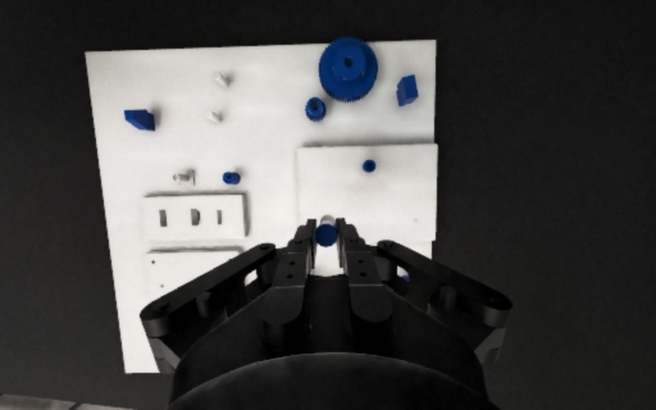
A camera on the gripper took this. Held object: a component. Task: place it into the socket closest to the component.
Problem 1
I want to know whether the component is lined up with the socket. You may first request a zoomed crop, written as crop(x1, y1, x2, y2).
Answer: crop(270, 160, 400, 290)
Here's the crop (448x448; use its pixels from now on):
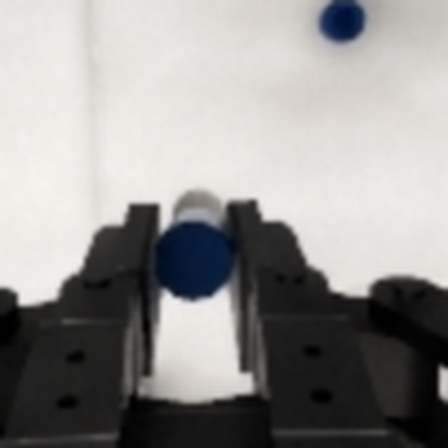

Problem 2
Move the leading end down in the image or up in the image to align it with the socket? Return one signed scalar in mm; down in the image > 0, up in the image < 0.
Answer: 0.0

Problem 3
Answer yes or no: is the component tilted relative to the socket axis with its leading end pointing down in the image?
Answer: Yes

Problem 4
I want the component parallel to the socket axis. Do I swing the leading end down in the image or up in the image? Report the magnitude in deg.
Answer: Up, 7°
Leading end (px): (195, 237)
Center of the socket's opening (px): (199, 214)
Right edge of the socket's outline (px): (225, 214)
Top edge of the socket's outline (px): (199, 188)
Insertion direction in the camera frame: [0.01, -0.09, 1.00]
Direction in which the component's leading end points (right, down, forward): [0.01, 0.02, 1.00]
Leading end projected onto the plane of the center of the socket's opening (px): (197, 214)
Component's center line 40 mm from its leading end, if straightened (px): (192, 277)
